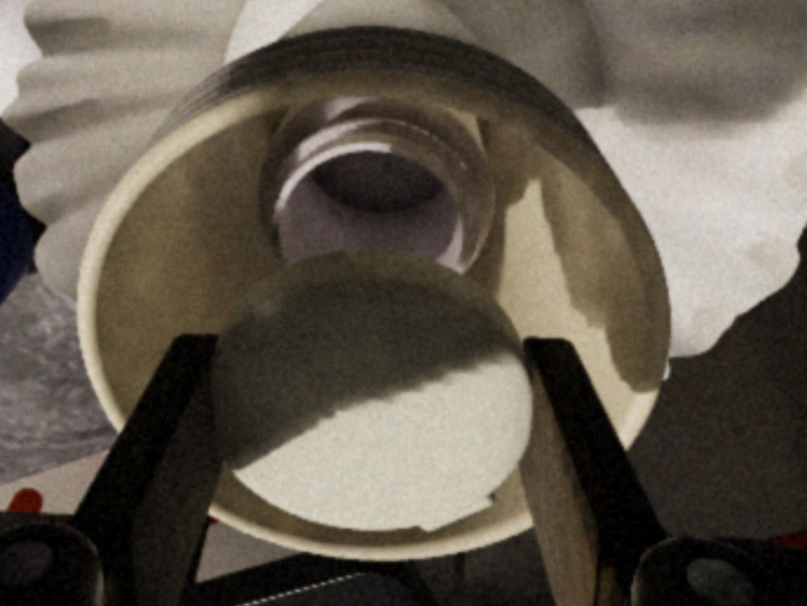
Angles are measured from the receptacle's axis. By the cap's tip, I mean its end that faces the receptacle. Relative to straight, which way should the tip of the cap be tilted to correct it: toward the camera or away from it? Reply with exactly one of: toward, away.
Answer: away
